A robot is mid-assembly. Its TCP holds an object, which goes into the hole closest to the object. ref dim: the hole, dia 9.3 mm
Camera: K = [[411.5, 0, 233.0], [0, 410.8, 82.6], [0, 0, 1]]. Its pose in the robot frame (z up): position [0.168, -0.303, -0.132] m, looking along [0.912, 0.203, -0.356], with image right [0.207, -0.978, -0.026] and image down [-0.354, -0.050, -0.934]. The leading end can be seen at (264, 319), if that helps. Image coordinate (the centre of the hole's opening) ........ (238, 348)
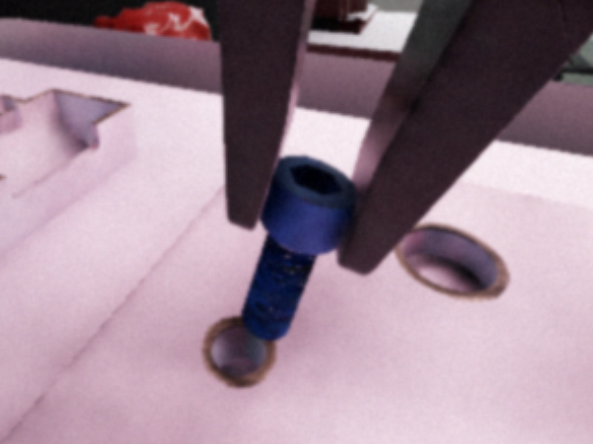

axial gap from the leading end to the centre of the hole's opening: 7.4 mm
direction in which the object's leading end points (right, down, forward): [-0.23, 0.91, 0.35]

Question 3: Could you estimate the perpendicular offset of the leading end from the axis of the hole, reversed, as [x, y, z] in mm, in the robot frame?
[-0.4, 4.4, 0.0]
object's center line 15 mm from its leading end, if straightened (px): (264, 247)

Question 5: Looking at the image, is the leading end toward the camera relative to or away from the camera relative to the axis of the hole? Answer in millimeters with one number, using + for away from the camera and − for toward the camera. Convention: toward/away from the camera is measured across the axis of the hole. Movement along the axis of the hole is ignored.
-0.5
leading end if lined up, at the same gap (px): (237, 317)

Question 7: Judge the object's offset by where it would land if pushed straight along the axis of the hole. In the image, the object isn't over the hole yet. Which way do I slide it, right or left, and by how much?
Left, 4.4 mm
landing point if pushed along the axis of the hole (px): (264, 351)

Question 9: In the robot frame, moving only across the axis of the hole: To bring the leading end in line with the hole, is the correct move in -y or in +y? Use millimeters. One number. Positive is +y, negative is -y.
4.4
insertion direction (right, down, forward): [0.03, 0.93, 0.36]
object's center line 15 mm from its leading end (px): (289, 249)
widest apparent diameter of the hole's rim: 55 px
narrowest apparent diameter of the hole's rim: 52 px

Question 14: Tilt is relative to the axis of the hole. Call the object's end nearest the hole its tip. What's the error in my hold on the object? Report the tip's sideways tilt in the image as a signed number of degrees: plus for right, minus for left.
-14.5°

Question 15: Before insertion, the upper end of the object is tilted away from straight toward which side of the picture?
Right
